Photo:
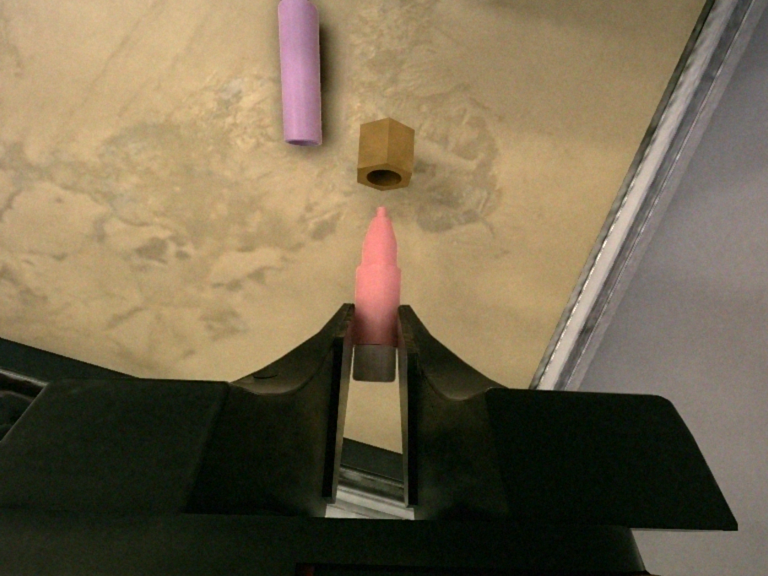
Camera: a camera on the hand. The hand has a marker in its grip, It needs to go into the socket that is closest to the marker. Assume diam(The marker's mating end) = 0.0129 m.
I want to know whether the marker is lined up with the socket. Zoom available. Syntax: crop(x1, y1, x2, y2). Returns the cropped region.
crop(280, 120, 490, 330)
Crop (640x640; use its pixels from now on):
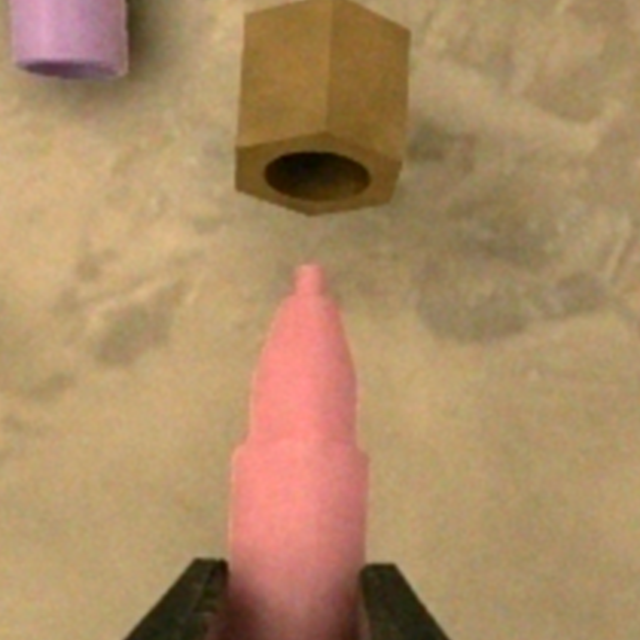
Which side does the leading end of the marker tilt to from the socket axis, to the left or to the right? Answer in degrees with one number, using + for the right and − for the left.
0
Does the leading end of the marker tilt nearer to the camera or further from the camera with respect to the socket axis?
Further
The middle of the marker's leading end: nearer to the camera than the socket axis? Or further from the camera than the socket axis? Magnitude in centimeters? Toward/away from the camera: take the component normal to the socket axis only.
0.5 cm nearer
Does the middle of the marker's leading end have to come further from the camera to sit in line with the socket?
Yes
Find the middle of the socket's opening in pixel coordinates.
(316, 177)
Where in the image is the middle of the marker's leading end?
(311, 265)
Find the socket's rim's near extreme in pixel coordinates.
(318, 151)
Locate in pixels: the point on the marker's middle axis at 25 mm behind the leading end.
(304, 420)
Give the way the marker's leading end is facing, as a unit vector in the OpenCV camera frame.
[0.04, -0.97, 0.24]
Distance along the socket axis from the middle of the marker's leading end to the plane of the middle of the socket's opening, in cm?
1.7 cm
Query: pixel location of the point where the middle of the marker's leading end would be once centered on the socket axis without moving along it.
(311, 276)
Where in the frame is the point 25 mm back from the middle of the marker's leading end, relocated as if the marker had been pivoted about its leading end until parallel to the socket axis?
(302, 424)
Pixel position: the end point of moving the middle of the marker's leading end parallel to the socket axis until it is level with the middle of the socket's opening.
(317, 163)
